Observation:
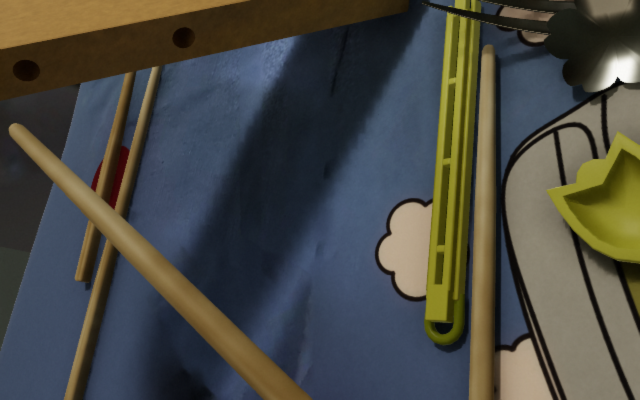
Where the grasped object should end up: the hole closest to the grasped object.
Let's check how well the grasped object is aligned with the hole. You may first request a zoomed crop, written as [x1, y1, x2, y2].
[0, 20, 230, 250]
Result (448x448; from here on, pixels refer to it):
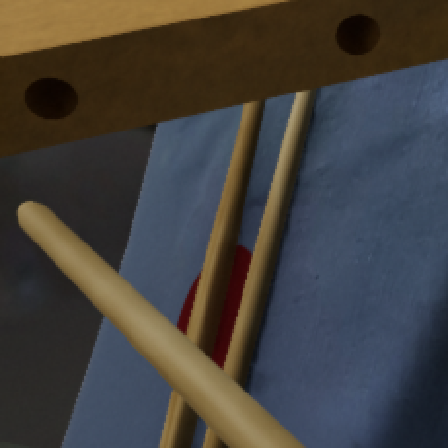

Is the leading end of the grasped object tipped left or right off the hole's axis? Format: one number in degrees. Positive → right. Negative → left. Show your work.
Leading end at (27, 210)
30 mm back along its center line: (163, 344)
If it were straight, that would be at (46, 370)
The difference has a component of 119.3 px right
At about 9.62 px/mm, that's 119.3 / 9.62 = 12.4 mm
Its rear end leans asin(12.4 / 30) = 24° that way, so its leading end points left
Final answer: -24

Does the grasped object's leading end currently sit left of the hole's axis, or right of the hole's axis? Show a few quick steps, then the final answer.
Leading end at (27, 210), hole at (51, 98)
Gap along the axis ≈ 30.8 mm
Pushed straight in, it lands at (13, 85)
Its miss has a component of 36.6 px left
Scale that way ≈ 7.66 px/mm
Offset = 36.6 / 7.66 = 4.8 mm
Final answer: Left

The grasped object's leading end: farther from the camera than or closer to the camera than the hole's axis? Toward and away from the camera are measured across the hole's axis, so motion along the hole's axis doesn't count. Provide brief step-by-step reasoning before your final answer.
Leading end at (27, 210), hole at (51, 98)
Gap along the axis ≈ 30.8 mm
Pushed straight in, it lands at (13, 85)
Its miss has a component of 14.0 px closer to the camera
Scale that way ≈ 6.11 px/mm
Offset = 14.0 / 6.11 = 2.3 mm
Final answer: Closer
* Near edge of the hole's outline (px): (48, 77)
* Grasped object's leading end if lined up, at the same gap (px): (71, 222)
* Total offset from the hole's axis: 5.3 mm
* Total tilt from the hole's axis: 24°
